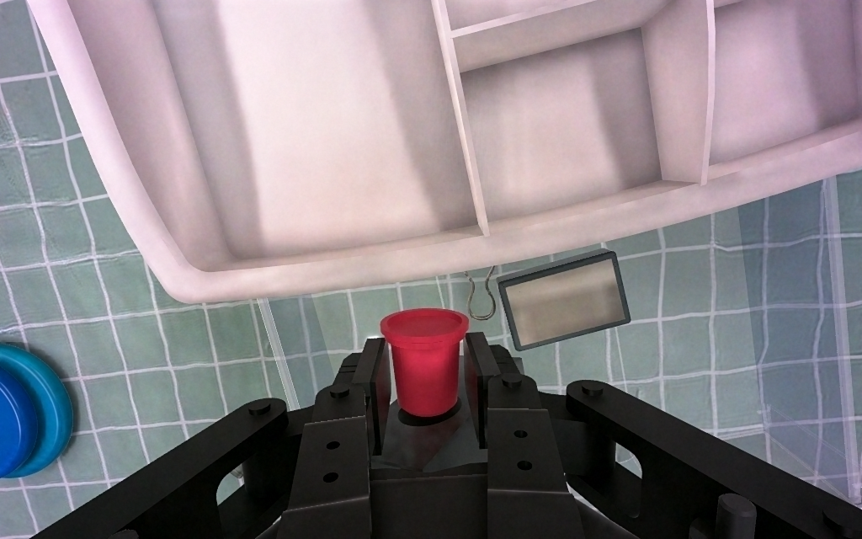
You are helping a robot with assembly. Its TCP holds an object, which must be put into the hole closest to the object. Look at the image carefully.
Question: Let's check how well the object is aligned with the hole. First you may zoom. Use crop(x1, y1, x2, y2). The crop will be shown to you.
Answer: crop(320, 250, 550, 480)
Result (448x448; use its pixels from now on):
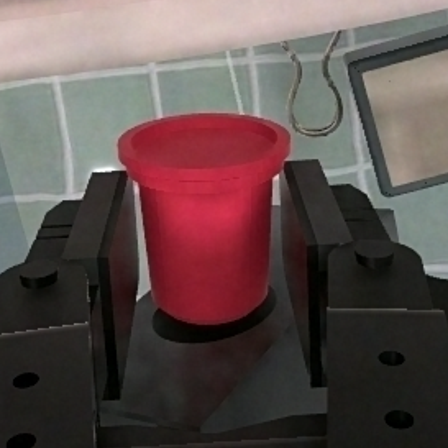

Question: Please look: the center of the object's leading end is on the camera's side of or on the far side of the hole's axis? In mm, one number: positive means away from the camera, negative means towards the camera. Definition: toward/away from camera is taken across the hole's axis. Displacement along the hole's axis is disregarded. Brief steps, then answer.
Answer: Leading end at (210, 299), hole at (214, 308)
Gap along the axis ≈ 5.2 mm
Pushed straight in, it lands at (215, 326)
Its miss has a component of 17.6 px towards the camera
Scale that way ≈ 2.58 px/mm
Offset = 17.6 / 2.58 = 6.8 mm
Answer: -6.8

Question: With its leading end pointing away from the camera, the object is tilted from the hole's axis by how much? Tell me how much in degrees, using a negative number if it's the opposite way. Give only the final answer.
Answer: 3

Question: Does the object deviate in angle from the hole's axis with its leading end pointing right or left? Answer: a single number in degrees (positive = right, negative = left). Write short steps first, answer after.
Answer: Leading end at (210, 299)
30 mm back along its center line: (204, 140)
If it were straight, that would be at (175, 141)
The difference has a component of 28.1 px right
At about 5.8 px/mm, that's 28.1 / 5.8 = 4.8 mm
Its back end leans asin(4.8 / 30) = 9° that way, so its leading end points left
Answer: -9

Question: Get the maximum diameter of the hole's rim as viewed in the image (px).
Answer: 128 px

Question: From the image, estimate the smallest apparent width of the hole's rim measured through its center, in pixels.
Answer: 60 px

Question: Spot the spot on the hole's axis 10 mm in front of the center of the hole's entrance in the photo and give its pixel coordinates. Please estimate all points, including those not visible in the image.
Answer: (203, 259)

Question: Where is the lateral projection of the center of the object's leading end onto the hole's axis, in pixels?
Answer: (208, 283)
